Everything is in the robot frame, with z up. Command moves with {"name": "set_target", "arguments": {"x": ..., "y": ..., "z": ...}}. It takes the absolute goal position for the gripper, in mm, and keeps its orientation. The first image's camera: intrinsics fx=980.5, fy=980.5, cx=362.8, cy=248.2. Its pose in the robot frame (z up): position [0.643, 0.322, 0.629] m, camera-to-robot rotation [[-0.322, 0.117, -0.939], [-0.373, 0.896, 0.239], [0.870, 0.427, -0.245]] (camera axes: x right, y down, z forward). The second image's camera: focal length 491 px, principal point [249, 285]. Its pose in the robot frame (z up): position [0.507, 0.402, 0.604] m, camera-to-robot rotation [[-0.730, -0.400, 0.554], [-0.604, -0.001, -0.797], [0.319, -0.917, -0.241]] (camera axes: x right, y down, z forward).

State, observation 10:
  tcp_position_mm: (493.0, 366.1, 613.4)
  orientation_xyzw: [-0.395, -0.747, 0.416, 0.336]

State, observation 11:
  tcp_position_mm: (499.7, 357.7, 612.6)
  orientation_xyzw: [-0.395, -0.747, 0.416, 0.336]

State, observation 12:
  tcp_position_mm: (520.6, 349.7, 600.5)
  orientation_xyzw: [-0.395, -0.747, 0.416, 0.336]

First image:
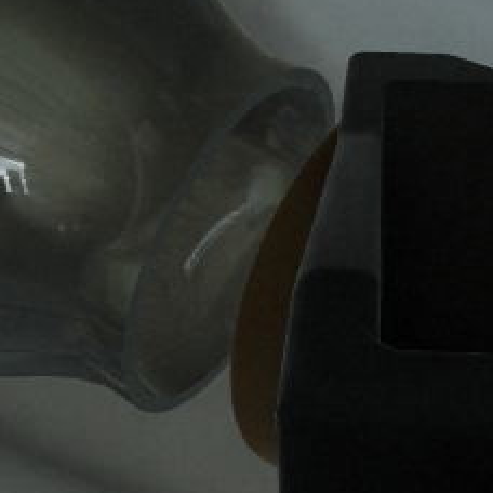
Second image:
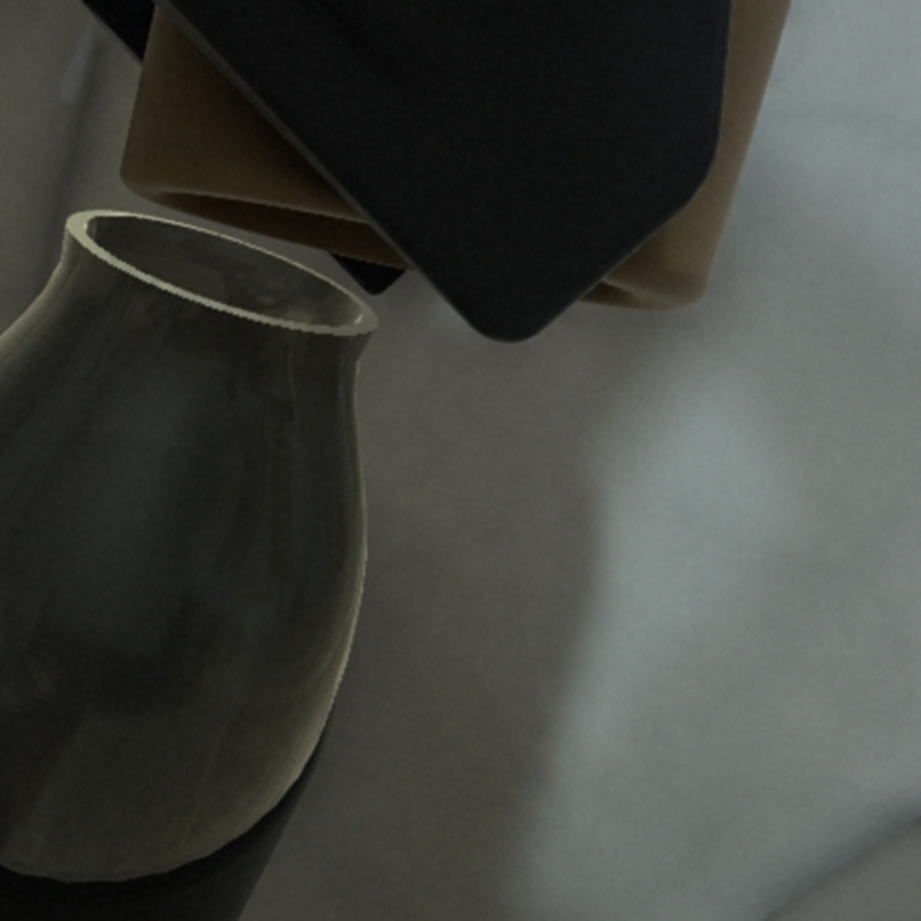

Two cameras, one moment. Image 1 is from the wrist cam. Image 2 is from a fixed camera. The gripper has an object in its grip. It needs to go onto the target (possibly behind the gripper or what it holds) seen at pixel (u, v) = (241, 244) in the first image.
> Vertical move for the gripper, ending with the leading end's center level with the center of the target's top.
{"name": "set_target", "arguments": {"x": 520.6, "y": 349.7, "z": 591.8}}
